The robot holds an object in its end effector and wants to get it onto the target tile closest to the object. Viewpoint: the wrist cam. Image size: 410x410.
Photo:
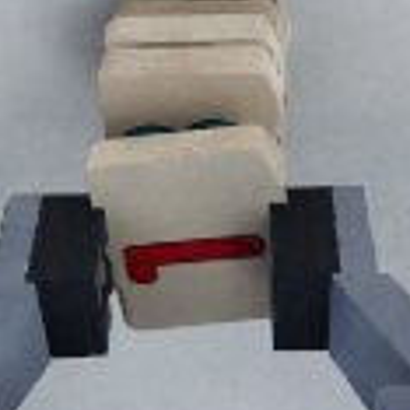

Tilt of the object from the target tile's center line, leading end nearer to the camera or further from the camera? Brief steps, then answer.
Leading end at (199, 217)
10 mm back along its center line: (198, 269)
If it were straight, that would be at (197, 275)
The difference has a component of 5.3 px nearer to the camera
At about 3.93 px/mm, that's 5.3 / 3.93 = 1.3 mm
Its tail end leans asin(1.3 / 10) = 7° that way, so its leading end points further from the camera
Answer: Further
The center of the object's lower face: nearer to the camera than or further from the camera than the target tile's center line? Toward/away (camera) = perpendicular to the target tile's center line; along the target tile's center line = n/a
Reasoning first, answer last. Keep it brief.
Leading end at (199, 217), target tile at (195, 152)
Gap along the axis ≈ 9.8 mm
Pushed straight on, it lands at (201, 166)
Its miss has a component of 14.2 px further from the camera
Scale that way ≈ 4.0 px/mm
Offset = 14.2 / 4.0 = 3.6 mm
Answer: Further
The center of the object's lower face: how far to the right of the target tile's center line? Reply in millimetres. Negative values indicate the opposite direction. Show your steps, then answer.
Leading end at (199, 217), target tile at (195, 152)
Gap along the axis ≈ 9.8 mm
Pushed straight on, it lands at (201, 166)
Its miss has a component of 6.3 px to the right
Scale that way ≈ 6.2 px/mm
Offset = 6.3 / 6.2 = 1.0 mm
Answer: 1.0
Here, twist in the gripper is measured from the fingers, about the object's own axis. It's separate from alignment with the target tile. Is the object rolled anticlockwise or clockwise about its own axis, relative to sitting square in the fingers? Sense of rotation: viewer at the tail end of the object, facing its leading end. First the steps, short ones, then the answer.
Across its leading end, its midline runs from (109, 226) to (289, 208)
Square in the fingers, that would run from (108, 220) to (290, 214)
So it's rolled about 6° anticlockwise
Answer: Anticlockwise
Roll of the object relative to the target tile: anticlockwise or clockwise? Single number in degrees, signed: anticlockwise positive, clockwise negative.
6
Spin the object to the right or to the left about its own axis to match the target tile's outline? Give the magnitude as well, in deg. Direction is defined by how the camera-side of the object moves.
6 deg right
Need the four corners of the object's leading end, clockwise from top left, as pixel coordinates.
(86, 141), (277, 120), (300, 285), (130, 303)
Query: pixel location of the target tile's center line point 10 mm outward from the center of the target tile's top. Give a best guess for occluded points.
(193, 204)
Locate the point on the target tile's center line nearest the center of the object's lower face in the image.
(193, 203)
